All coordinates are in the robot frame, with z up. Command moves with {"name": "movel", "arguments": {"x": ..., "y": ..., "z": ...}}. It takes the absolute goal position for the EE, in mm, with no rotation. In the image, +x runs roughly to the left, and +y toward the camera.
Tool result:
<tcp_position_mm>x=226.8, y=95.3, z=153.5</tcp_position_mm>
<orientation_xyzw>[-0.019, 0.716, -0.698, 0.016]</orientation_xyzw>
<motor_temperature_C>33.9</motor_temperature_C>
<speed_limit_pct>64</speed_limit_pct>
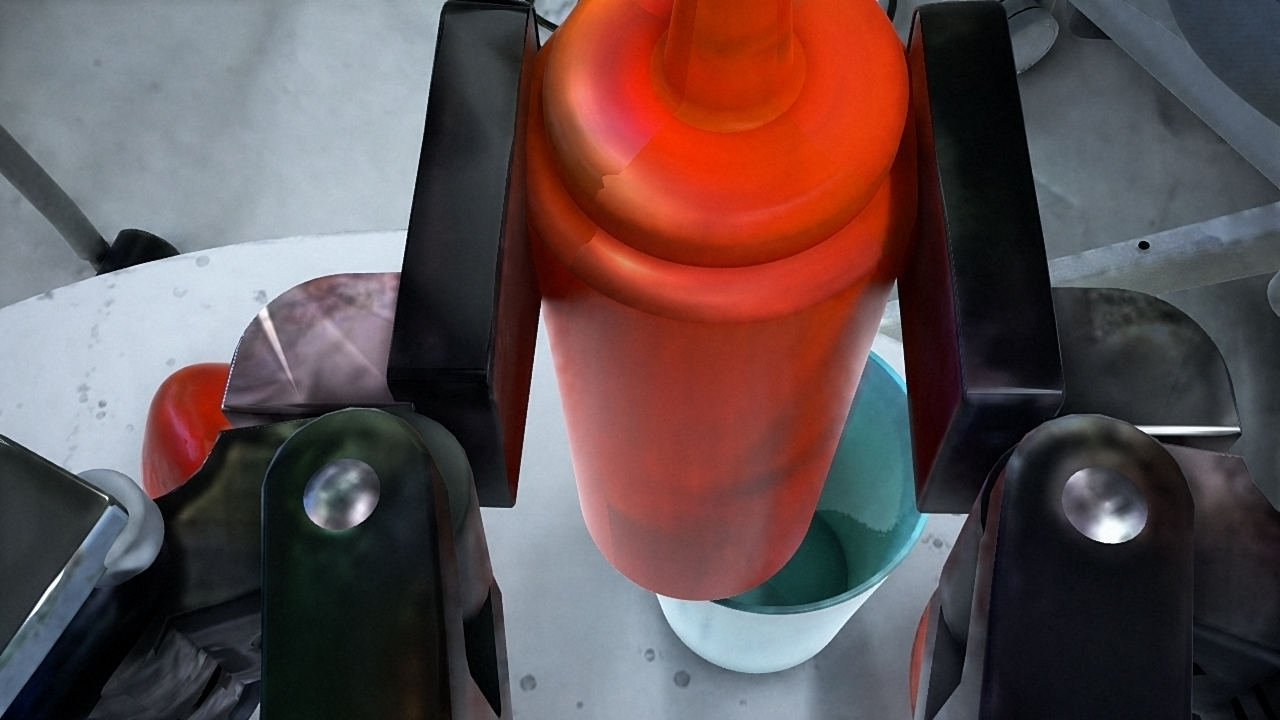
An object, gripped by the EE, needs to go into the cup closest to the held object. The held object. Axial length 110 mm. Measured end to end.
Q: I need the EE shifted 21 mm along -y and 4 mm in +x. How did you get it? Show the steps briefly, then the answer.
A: Now at x=226.8, y=95.3, z=153.5
Move by x=4.0, y=-21.0, z=0.0
x: 226.8 + 4.0 = 230.8
y: 95.3 - 21.0 = 74.3
z: 153.5 + 0.0 = 153.5
Answer: {"name": "movel", "arguments": {"x": 230.8, "y": 74.3, "z": 153.5}}
